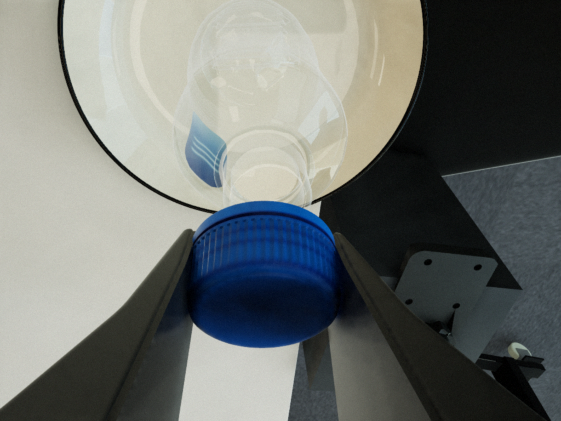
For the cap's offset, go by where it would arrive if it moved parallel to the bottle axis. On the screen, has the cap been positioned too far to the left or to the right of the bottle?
It has been positioned too far to the left.
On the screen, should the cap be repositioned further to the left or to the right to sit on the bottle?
It should be repositioned further to the right.
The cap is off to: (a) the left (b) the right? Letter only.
a
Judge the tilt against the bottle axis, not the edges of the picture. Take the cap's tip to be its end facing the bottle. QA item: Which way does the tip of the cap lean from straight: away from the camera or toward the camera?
The tip leans 12.2° toward the camera.
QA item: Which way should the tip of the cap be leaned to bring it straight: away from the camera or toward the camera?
The tip should be leaned 12.2° away from the camera.
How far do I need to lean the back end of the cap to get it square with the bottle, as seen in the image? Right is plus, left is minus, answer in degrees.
3.7°
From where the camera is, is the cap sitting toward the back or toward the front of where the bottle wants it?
front
